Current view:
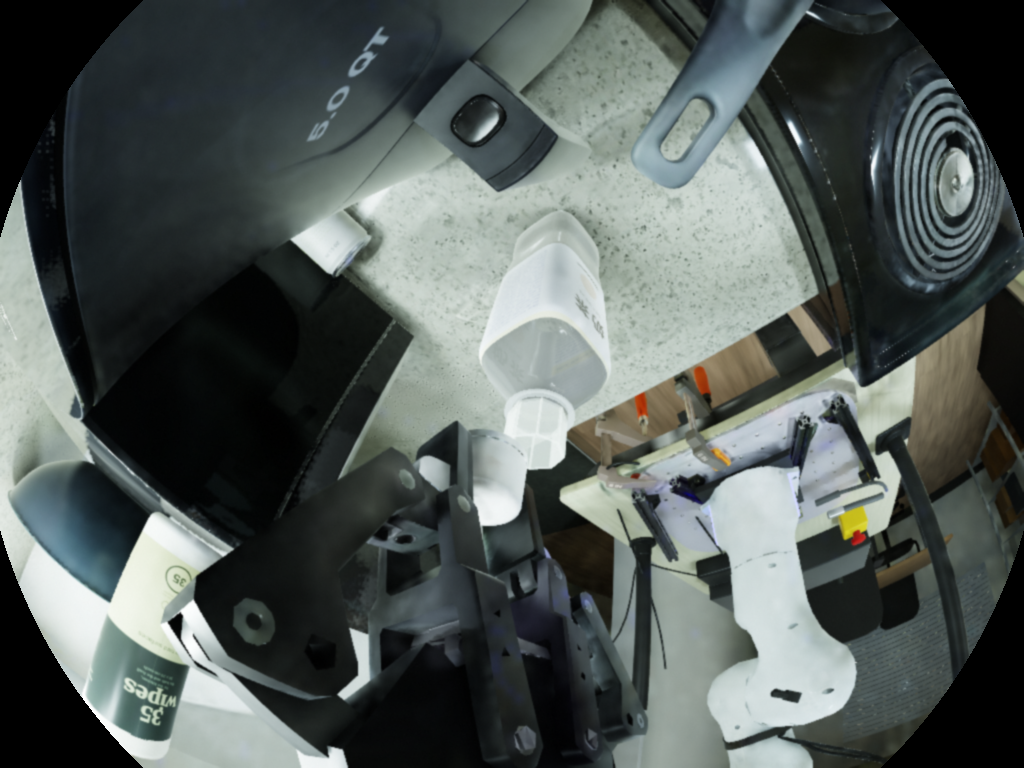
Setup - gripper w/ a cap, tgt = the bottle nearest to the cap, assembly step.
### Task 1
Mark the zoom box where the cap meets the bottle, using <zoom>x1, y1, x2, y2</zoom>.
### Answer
<zoom>360, 290, 620, 550</zoom>
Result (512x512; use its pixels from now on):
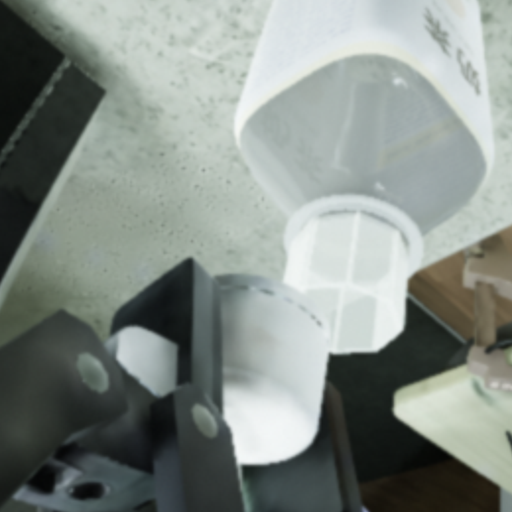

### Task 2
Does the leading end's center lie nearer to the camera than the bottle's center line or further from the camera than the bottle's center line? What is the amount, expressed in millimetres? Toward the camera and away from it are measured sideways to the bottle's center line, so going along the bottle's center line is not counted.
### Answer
4.1 mm nearer

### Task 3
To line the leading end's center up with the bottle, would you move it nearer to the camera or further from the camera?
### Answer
further

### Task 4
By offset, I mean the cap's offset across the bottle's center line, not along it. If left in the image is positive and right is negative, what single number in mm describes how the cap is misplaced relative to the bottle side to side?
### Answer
+17.1 mm

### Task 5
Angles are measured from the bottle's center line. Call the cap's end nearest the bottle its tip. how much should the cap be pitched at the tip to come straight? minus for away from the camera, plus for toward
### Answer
+4°

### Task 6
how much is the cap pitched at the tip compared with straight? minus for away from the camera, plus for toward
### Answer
-4°

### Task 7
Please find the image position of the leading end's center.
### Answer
(252, 327)

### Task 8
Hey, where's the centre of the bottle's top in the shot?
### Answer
(340, 320)

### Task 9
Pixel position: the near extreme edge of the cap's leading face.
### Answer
(258, 274)

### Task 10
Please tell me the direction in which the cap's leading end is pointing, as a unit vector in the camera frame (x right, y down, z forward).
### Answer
[0.15, -0.63, 0.76]

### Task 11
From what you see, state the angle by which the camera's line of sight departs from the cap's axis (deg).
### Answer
52

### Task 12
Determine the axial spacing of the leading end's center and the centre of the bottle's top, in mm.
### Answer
8.7

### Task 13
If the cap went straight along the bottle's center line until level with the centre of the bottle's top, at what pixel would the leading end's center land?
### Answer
(260, 293)
